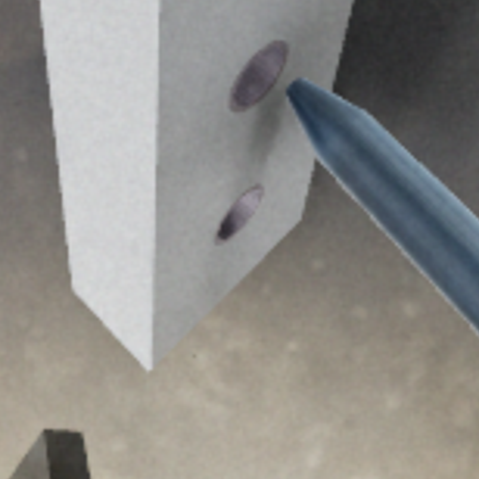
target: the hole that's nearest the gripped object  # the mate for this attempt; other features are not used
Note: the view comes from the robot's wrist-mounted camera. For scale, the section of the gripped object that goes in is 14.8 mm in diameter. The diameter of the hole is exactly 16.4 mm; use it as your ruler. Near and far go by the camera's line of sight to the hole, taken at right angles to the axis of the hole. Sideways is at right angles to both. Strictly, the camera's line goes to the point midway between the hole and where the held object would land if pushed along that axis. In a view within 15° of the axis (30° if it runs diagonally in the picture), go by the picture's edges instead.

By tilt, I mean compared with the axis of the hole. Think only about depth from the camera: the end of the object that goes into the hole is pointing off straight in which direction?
Away from the camera

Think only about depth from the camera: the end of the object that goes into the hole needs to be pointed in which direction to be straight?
Toward the camera

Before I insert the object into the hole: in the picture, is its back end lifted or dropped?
Dropped

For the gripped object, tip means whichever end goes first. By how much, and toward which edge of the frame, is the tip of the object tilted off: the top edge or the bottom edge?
7° toward the top edge

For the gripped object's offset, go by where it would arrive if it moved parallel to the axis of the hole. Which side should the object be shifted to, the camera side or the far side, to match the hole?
The camera side, 8.0 mm.

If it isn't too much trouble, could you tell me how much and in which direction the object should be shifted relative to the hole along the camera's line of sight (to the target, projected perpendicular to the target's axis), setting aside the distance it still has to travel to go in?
8.0 mm toward the camera

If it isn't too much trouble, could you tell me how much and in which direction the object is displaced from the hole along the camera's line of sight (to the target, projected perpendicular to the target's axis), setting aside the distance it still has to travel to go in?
8.0 mm away from the camera

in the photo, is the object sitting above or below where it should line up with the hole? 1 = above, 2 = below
1

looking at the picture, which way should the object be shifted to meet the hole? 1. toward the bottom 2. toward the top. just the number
1
